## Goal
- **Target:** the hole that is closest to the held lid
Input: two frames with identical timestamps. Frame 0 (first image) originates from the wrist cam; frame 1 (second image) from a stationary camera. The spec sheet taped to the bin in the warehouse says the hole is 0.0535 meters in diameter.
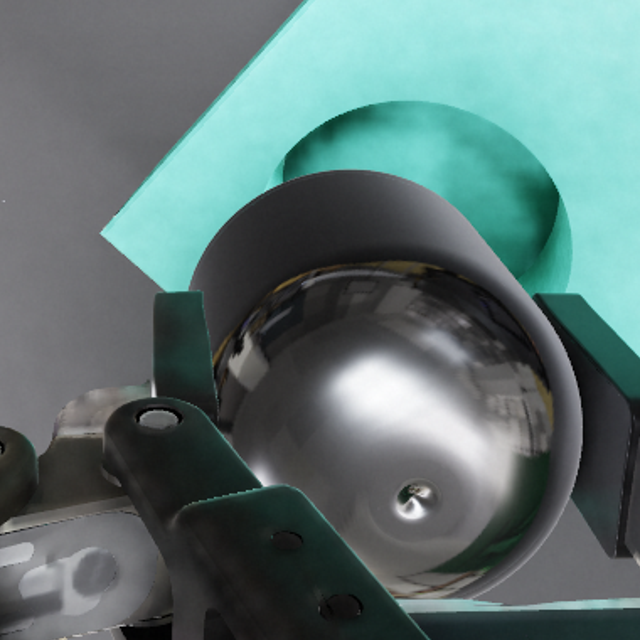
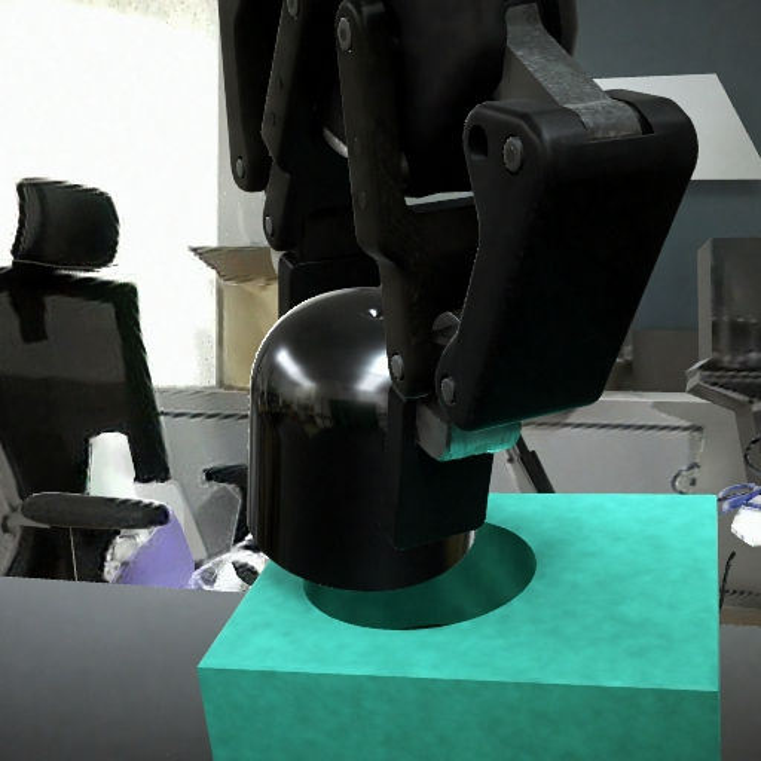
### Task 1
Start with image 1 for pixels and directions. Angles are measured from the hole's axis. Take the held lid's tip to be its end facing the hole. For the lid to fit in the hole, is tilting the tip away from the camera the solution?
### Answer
No

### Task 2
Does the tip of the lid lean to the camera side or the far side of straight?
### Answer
It leans to the far side, by 5°.

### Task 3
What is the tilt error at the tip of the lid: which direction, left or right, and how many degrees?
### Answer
Left, 15°

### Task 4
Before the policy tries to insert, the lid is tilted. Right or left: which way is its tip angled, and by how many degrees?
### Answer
Left, 15 degrees

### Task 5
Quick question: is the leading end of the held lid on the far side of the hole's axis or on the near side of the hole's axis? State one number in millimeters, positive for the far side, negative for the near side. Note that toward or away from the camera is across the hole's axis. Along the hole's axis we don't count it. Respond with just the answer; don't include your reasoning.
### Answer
+10

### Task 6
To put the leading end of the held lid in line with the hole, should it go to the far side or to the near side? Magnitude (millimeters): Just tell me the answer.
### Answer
Near side, 10 mm

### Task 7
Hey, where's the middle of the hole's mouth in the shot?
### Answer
(408, 250)

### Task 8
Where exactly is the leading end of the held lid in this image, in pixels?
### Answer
(342, 321)

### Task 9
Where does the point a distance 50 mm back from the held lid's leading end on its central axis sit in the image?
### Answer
(410, 488)

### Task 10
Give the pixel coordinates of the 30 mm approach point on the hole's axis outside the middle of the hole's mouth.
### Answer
(396, 329)

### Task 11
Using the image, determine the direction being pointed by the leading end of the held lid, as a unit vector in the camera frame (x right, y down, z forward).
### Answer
[-0.02, -0.27, 0.96]

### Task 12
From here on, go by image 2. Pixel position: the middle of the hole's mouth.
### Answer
(418, 568)

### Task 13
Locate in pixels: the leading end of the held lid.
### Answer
(362, 514)

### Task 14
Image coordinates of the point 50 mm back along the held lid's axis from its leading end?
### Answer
(375, 325)

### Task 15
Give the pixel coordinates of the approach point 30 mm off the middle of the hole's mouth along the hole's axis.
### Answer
(405, 447)

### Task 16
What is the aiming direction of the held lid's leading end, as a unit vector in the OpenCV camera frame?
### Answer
[-0.06, 0.85, 0.53]

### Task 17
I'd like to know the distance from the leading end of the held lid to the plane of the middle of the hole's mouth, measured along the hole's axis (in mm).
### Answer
13 mm

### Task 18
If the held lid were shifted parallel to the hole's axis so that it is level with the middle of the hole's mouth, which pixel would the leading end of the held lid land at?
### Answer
(368, 563)

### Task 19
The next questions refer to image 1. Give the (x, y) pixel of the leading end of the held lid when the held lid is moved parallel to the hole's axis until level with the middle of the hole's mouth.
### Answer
(350, 289)
